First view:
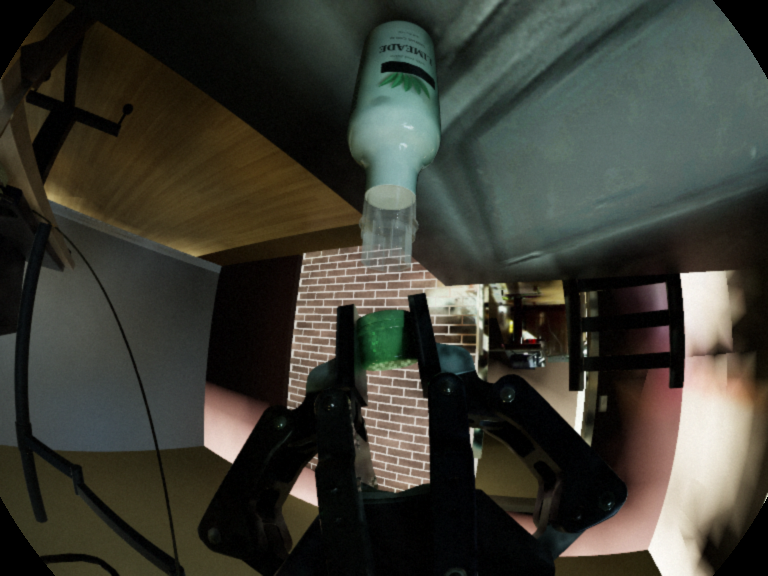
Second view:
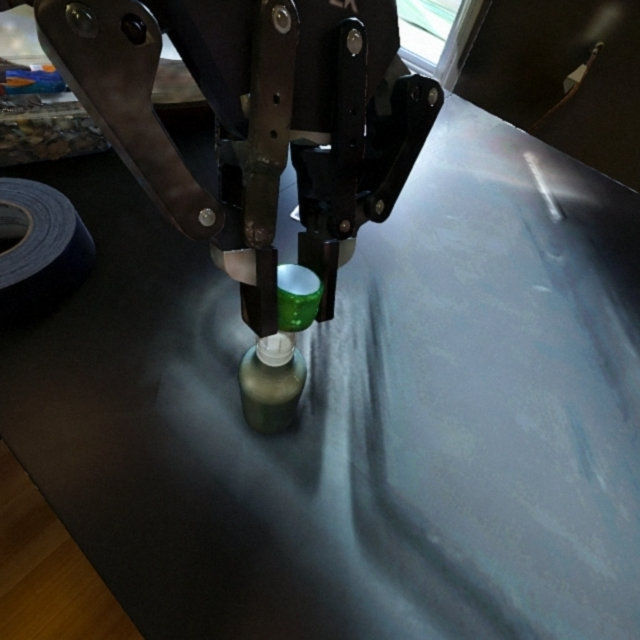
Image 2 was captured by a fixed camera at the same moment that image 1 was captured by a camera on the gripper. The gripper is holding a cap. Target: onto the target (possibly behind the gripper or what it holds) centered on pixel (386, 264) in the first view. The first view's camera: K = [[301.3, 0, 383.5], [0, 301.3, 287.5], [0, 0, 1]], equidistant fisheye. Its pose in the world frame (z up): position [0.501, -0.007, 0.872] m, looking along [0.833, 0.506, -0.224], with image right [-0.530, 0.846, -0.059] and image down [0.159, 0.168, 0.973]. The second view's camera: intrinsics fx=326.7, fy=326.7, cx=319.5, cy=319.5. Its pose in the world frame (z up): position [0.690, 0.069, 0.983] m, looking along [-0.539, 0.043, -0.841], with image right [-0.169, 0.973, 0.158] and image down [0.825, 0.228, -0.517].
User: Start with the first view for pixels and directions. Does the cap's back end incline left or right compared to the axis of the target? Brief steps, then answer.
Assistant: Leading end at (384, 320)
10 mm back along its center line: (387, 342)
If it were straight, that would be at (382, 343)
The difference has a component of 4.6 px right
At about 2.4 px/mm, that's 4.6 / 2.4 = 1.9 mm
Its back end leans asin(1.9 / 10) = 11° that way, so its leading end points left
Answer: Right

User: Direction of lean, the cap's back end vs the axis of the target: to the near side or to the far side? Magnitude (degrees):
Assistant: 12 degrees to the near side

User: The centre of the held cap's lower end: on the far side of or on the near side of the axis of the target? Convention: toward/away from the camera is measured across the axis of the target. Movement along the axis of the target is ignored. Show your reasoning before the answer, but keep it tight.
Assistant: The first view: leading end at (384, 320), target at (386, 264)
The second view: leading end at (287, 313), target at (277, 322)
Let g be the gap along the axis, d the offset away from the first view's camera, and s the offset to the right in the first view
s ≈ 0.7 mm
In the first view it looks 23.4 mm out along the axis: 0.95 g + 0.3 d = 23.4
In the second view it looks 4.7 mm out along the axis: 0.51 g - 0.79 d + 0.33 s = 4.7
Solving: g = 21.9 mm, d = 8.5 mm
Answer: Far side

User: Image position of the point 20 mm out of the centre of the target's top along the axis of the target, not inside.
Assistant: (383, 312)

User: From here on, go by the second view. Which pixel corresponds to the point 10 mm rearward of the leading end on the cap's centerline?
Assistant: (291, 296)

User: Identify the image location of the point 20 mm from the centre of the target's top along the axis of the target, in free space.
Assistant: (279, 300)

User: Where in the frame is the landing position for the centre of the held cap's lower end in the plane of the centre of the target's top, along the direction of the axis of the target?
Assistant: (284, 335)

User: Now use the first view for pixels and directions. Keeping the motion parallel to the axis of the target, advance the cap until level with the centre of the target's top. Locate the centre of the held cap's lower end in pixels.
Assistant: (387, 270)
